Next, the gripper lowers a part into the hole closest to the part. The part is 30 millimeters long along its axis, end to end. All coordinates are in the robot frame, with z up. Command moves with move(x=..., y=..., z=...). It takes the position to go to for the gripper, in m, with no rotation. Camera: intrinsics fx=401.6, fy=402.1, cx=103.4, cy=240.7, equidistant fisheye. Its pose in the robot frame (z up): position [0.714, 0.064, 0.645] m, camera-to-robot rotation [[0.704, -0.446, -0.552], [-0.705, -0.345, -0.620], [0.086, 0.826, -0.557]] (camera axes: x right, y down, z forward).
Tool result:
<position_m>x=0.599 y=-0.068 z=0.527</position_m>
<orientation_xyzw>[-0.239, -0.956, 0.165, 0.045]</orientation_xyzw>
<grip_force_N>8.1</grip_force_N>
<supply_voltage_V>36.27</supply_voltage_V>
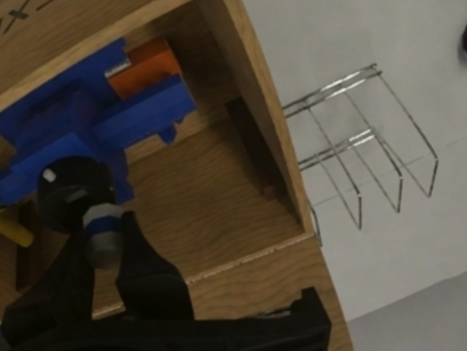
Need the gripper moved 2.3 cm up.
move(x=0.599, y=-0.068, z=0.550)
